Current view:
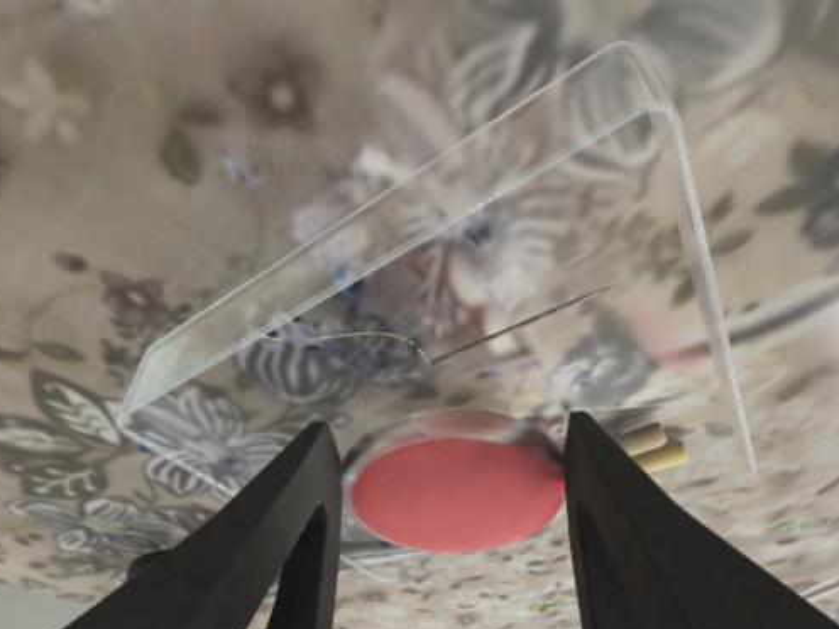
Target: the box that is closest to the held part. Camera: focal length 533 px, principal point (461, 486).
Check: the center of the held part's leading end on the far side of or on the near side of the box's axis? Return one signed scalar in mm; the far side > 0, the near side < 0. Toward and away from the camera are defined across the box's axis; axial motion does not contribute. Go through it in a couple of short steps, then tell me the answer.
Leading end at (454, 481), box at (459, 452)
Gap along the axis ≈ 2.1 mm
Pushed straight in, it lands at (454, 473)
Its miss has a component of 20.8 px to the far side
Scale that way ≈ 2.88 px/mm
Offset = 20.8 / 2.88 = 7.2 mm
Answer: 7.2
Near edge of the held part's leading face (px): (452, 404)
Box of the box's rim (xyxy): [112, 98, 753, 581]
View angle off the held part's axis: 55 deg
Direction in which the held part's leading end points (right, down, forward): [-0.03, -0.83, 0.56]
